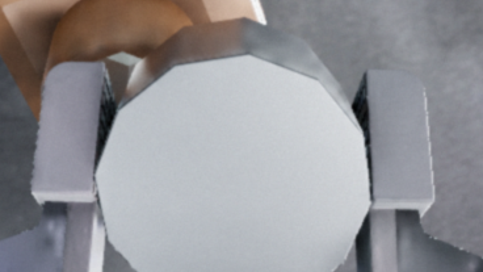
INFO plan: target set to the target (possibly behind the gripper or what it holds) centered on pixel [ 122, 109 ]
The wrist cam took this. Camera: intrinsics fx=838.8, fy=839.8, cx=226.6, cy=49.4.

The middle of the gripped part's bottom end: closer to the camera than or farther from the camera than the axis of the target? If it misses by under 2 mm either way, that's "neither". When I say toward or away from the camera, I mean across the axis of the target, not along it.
neither
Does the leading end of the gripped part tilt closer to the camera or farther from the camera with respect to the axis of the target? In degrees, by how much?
Farther, 15 degrees
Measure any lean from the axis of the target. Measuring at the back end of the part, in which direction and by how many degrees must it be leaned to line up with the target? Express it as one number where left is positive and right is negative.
-4°
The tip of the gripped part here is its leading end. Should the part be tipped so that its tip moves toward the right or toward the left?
Its tip should move toward the left.
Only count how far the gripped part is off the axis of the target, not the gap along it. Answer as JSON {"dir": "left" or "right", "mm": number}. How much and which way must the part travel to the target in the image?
{"dir": "left", "mm": 16.6}
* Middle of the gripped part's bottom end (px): (232, 130)
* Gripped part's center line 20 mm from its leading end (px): (233, 182)
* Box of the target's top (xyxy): [42, 40, 201, 173]
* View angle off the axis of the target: 33 degrees
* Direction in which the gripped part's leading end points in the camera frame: [0.00, -0.24, 0.97]
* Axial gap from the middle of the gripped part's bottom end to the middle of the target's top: 0.67 cm
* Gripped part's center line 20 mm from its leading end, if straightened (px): (244, 217)
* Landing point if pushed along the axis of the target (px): (228, 106)
